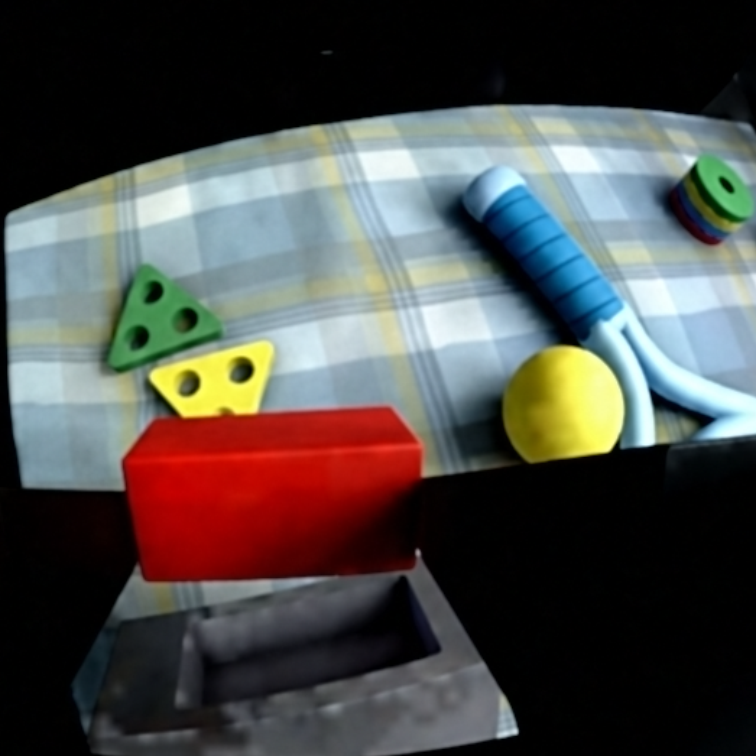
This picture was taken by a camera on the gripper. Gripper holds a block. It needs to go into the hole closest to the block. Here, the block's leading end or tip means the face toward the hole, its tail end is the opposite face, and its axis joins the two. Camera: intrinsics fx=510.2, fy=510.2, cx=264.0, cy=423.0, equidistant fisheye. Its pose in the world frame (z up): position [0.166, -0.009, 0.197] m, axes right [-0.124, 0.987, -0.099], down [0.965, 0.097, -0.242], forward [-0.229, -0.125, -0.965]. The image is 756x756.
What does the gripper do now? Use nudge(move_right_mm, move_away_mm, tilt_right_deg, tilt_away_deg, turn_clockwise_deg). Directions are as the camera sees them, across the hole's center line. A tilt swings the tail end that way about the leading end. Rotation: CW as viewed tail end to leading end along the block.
nudge(-0.9, -3.9, -10, 1, -3)
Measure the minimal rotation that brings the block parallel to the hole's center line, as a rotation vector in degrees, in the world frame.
[5, 2, 9]
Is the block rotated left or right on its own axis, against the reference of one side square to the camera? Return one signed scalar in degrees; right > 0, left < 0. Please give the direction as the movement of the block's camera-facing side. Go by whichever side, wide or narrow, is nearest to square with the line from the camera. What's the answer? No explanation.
-1
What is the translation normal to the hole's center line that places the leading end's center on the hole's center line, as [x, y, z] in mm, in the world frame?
[2.2, 0.2, 3.4]
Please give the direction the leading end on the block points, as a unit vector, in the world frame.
[0.85, 0.12, -0.52]
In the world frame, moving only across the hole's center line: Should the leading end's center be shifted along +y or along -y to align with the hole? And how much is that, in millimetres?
0.2 mm +y
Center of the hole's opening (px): [300, 640]
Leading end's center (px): [278, 547]
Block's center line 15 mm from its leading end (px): [274, 489]
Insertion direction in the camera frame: [0.24, 0.92, 0.30]
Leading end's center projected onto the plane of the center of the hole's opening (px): [301, 630]
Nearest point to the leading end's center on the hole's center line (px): [276, 557]
